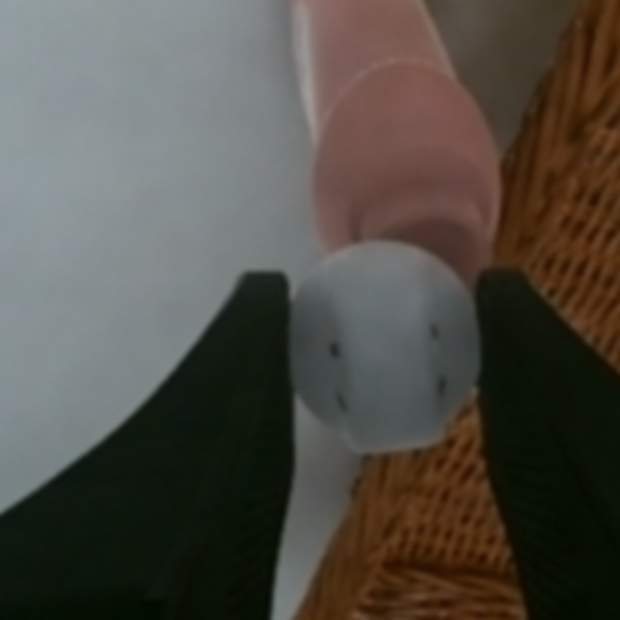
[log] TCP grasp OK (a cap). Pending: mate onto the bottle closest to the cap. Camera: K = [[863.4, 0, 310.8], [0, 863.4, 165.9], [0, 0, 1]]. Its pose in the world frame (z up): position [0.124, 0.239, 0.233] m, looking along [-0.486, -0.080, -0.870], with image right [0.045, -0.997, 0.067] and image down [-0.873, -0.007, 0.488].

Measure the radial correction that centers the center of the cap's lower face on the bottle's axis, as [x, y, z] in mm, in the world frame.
[7.0, -8.2, 0.0]
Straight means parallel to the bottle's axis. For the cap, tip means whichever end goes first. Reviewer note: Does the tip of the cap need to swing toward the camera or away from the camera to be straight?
The tip needs to swing 24° toward the camera.
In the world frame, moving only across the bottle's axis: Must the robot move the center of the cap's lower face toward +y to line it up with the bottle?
no
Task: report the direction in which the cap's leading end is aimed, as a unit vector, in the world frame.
[-0.40, -0.09, -0.91]
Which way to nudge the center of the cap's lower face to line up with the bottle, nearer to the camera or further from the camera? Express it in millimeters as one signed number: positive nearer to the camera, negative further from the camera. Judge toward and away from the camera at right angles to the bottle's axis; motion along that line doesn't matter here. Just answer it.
4.2
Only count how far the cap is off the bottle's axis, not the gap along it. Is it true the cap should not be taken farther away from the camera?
Yes
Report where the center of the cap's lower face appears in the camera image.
(380, 335)
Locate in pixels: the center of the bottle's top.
(430, 262)
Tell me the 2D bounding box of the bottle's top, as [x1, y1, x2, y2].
[368, 208, 492, 312]
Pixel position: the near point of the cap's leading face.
(354, 243)
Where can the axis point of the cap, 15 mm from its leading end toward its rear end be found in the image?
(388, 369)
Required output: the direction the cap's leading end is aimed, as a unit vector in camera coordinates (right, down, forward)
[0.01, -0.09, 1.00]
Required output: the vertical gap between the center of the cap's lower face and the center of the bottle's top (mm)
8.4 mm
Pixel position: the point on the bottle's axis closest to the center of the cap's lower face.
(441, 296)
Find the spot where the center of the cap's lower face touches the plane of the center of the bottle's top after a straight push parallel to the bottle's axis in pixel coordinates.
(373, 299)
